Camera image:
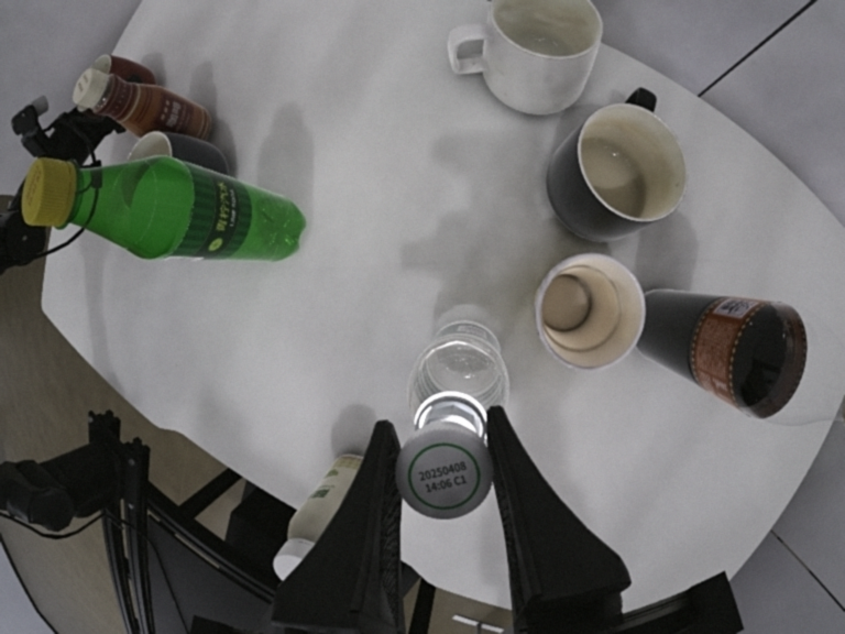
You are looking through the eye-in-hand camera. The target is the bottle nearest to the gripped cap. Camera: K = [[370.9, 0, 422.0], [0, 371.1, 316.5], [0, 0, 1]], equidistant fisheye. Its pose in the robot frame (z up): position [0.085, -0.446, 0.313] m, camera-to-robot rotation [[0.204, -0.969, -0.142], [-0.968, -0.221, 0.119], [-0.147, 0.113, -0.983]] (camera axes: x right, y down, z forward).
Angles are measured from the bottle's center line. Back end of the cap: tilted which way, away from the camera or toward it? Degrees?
Toward the camera, 13°
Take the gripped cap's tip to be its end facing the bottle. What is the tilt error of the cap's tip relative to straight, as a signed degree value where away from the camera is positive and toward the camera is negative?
+13°
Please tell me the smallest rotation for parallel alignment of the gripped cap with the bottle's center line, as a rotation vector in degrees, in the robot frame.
[-1, -13, 0]
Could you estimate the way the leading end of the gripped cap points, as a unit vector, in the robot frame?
[-0.23, 0.02, -0.97]
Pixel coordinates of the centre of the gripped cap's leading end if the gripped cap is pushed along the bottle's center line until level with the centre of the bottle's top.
(450, 436)
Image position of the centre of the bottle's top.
(447, 443)
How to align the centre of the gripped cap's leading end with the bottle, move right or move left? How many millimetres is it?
0 mm
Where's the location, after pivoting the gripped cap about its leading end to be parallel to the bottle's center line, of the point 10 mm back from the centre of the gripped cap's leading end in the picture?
(442, 479)
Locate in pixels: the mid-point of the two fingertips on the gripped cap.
(441, 429)
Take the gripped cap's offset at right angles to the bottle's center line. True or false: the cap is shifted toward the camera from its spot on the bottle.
True
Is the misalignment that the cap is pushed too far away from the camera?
No
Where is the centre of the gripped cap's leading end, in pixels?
(444, 464)
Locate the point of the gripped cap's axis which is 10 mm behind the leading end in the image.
(444, 473)
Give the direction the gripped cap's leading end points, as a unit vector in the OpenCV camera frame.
[0.08, 0.11, 0.99]
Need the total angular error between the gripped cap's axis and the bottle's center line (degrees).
13
